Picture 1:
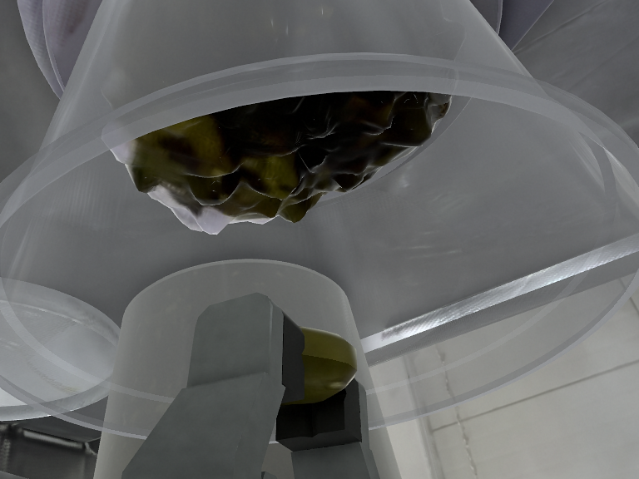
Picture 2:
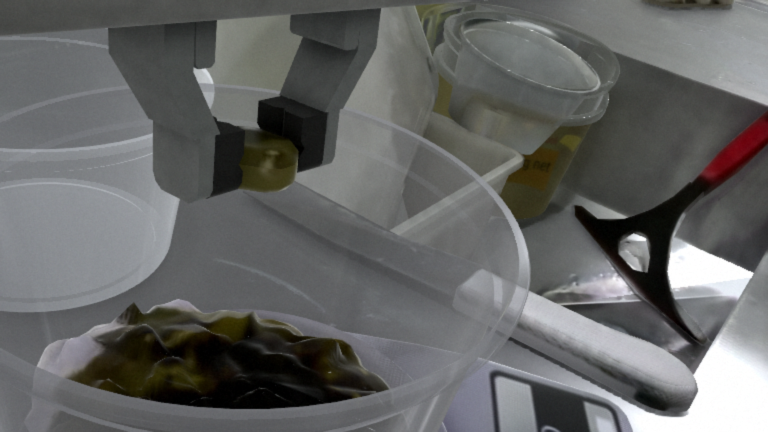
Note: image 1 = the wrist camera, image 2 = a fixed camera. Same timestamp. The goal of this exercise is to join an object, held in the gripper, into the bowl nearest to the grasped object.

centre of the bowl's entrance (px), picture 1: (322, 339)
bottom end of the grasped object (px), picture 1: (292, 348)
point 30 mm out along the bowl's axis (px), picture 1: (342, 467)
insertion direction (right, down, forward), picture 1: [-0.13, -0.80, 0.58]
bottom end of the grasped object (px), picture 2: (248, 176)
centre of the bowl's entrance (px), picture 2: (241, 201)
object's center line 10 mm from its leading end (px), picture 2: (250, 141)
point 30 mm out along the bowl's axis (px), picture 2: (251, 96)
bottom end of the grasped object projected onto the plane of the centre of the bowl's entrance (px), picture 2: (247, 186)
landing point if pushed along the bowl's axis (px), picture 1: (291, 335)
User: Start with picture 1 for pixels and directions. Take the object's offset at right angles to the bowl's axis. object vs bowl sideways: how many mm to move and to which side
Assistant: 7.3 mm, right
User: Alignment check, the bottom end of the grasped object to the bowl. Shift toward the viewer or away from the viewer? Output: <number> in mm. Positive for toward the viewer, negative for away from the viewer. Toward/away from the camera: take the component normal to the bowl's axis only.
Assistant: -4.1
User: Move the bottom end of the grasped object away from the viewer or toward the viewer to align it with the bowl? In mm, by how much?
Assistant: away, 4.1 mm
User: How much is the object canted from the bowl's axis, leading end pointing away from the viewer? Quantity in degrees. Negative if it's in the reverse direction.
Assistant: 0
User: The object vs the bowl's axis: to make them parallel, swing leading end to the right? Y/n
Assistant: no
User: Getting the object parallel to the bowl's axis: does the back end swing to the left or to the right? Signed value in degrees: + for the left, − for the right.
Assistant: -8
